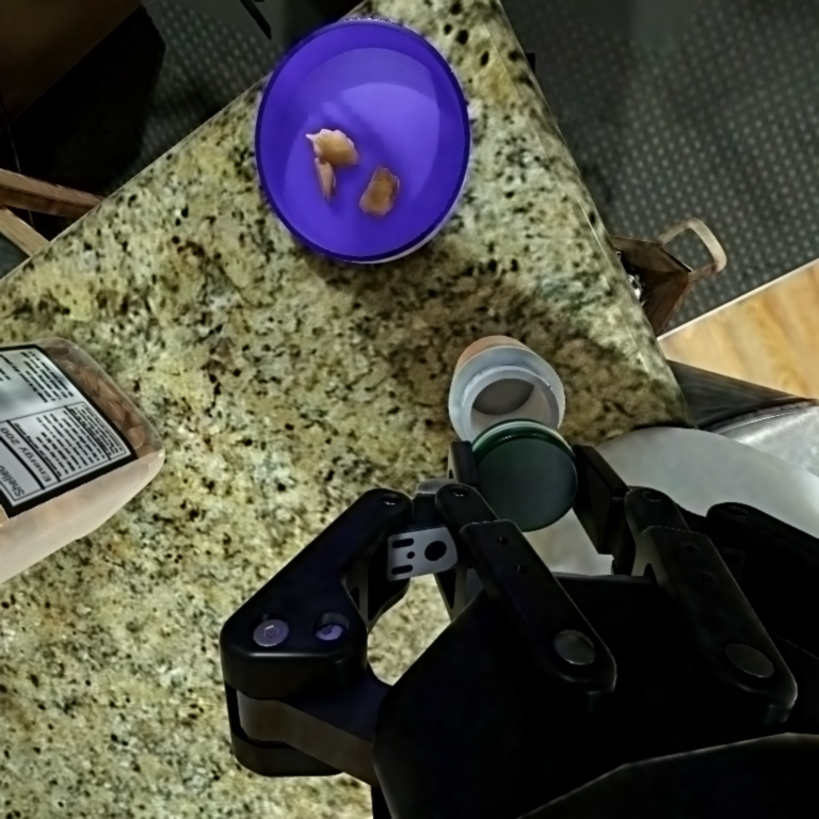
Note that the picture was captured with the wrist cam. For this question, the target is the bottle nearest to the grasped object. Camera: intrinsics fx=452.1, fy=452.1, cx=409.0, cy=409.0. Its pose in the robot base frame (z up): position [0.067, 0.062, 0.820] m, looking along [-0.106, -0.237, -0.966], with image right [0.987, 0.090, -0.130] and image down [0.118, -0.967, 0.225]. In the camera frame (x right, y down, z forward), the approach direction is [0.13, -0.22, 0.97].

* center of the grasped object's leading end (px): (516, 467)
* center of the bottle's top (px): (509, 417)
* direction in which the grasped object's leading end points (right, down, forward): [0.04, -0.33, 0.94]
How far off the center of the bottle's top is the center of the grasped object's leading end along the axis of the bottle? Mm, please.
Hard to tell when looking along the axis: about 3 to 23 mm. A look from the side would help.
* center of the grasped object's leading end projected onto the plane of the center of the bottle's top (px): (513, 455)
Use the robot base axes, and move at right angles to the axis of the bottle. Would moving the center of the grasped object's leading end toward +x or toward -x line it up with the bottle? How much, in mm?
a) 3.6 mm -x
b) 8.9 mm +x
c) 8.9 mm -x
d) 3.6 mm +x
a
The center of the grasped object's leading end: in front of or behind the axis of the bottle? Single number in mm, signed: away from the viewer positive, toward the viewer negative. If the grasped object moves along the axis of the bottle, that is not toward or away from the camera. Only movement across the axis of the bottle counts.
+15.8
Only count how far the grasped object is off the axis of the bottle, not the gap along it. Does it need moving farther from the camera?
No.
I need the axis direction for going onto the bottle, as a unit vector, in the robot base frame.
[0.00, 0.00, -1.00]
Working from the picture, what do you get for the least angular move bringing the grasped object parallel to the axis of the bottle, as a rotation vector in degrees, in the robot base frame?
[-6, -6, 0]
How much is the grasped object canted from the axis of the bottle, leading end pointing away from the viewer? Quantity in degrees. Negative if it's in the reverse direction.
-7
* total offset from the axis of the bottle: 16.1 mm
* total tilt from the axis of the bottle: 8 degrees
